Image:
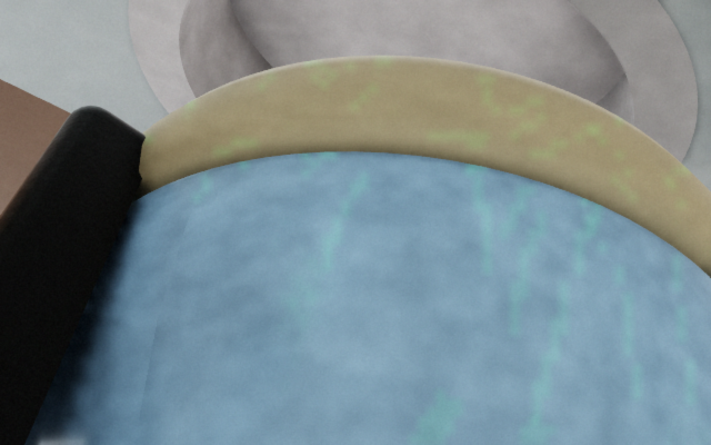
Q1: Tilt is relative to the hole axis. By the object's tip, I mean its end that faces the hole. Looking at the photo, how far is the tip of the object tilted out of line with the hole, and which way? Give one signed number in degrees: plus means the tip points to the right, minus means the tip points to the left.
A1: -3.7°

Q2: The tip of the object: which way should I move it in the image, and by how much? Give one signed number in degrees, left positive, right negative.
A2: -3.7°

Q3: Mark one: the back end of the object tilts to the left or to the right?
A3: right

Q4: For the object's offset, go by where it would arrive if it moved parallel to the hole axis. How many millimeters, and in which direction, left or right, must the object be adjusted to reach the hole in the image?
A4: 7 mm, left

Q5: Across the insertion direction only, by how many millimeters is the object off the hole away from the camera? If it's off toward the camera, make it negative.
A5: -18 mm

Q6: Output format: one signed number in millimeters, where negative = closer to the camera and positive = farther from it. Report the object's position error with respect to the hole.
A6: -18

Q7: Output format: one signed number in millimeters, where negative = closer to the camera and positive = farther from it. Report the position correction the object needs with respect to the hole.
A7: 18

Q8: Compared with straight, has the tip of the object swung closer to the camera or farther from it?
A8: farther

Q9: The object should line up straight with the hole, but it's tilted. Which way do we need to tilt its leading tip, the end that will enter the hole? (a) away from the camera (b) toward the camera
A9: b
